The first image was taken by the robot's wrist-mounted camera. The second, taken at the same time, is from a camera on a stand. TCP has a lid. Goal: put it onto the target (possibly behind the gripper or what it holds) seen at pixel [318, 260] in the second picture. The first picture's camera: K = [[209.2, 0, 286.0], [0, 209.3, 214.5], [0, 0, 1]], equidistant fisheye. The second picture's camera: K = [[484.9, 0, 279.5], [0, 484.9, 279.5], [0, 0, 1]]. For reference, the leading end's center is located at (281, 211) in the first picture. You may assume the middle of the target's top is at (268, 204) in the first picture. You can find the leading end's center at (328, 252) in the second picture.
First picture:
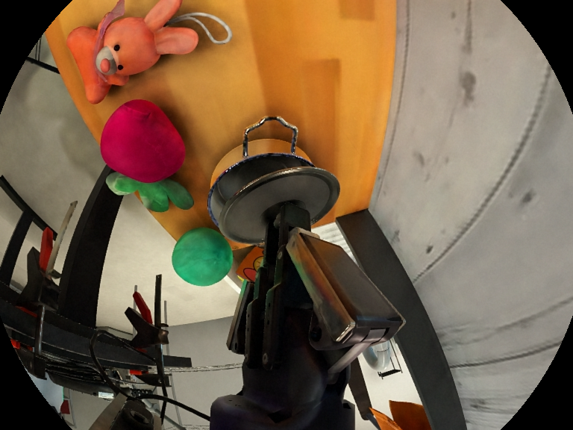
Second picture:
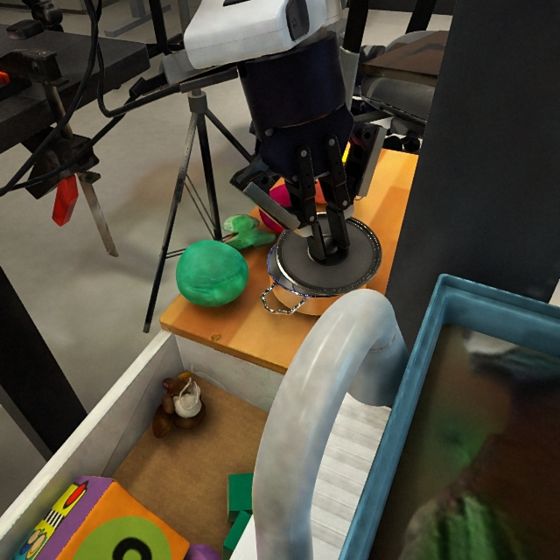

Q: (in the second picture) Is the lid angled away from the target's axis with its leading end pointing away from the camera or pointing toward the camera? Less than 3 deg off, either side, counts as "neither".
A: Away
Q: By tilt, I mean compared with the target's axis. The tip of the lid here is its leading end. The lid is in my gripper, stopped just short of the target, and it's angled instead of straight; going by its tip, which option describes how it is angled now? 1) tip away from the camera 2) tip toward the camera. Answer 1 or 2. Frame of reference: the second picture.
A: 1
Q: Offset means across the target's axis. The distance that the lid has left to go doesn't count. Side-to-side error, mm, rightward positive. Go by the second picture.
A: 8.5 mm
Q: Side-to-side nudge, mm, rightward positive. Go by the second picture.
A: -8.5 mm
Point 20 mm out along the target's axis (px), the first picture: (273, 223)
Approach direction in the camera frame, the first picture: [-0.24, -0.75, 0.62]
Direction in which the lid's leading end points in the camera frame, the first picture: [-0.33, -0.82, 0.46]
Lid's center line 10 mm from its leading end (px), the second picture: (328, 245)
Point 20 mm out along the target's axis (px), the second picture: (319, 243)
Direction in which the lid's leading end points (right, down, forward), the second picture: [0.04, 0.59, 0.81]
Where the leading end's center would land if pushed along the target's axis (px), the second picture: (327, 261)
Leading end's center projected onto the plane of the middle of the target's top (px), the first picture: (278, 200)
